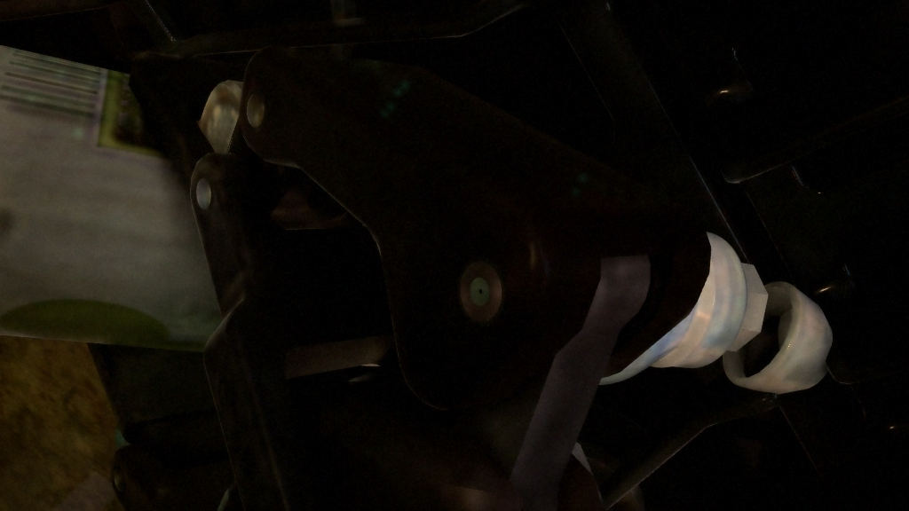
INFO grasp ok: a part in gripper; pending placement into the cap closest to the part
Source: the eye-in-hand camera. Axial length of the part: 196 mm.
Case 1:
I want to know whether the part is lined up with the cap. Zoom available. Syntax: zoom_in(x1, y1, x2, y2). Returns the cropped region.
zoom_in(620, 220, 840, 440)
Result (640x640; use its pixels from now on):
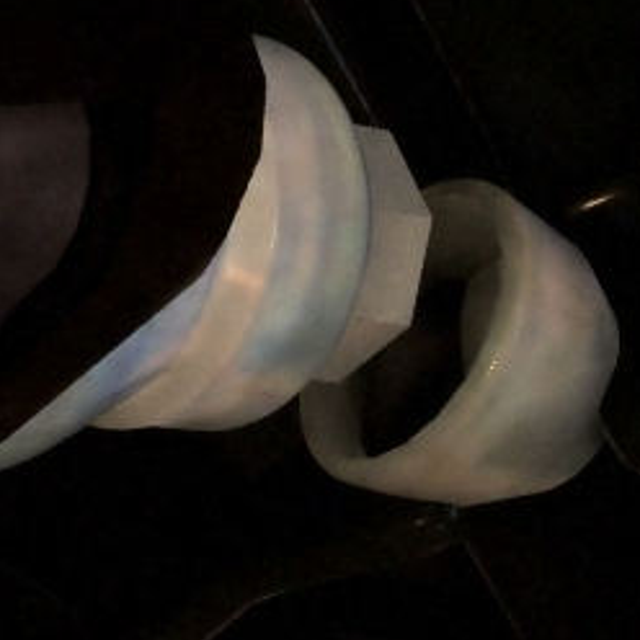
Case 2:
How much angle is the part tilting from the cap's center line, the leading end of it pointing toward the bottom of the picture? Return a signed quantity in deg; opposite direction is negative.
-13
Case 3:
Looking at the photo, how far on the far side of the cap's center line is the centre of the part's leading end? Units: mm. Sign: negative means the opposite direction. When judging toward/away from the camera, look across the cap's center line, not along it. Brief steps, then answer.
Leading end at [326, 247], cap at [400, 325]
Gap along the axis ≈ 8.5 mm
Pushed straight in, it lands at [399, 283]
Its miss has a component of 20.7 px to the far side
Scale that way ≈ 5.56 px/mm
Offset = 20.7 / 5.56 = 3.7 mm
=> 3.7
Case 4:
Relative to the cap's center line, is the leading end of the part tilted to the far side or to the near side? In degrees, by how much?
far side, 18 degrees
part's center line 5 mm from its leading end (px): [287, 241]
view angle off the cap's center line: 60 degrees
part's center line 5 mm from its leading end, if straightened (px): [283, 226]
